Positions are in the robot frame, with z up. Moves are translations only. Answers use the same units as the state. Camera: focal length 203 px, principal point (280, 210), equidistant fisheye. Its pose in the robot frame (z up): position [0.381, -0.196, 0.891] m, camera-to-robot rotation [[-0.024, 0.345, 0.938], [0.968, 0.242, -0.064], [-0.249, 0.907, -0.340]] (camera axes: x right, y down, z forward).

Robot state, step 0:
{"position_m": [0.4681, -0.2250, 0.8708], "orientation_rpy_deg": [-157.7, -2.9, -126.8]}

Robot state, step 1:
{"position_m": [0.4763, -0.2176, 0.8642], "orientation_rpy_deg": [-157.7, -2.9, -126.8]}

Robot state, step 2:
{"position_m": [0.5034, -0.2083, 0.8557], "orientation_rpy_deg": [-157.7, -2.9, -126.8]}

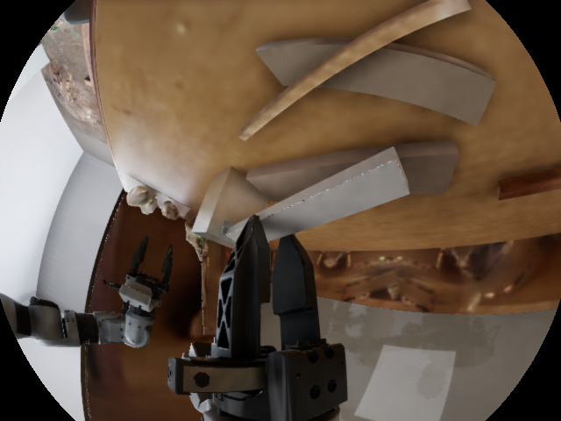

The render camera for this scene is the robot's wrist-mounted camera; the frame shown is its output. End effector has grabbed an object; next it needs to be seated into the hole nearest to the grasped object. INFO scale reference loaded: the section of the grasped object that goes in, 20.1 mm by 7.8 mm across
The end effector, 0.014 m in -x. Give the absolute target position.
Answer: [0.4894, -0.2083, 0.8557]
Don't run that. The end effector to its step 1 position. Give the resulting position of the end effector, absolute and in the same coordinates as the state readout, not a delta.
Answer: [0.4763, -0.2176, 0.8642]
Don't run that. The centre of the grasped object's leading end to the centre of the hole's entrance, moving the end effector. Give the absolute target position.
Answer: [0.5023, -0.2122, 0.8515]
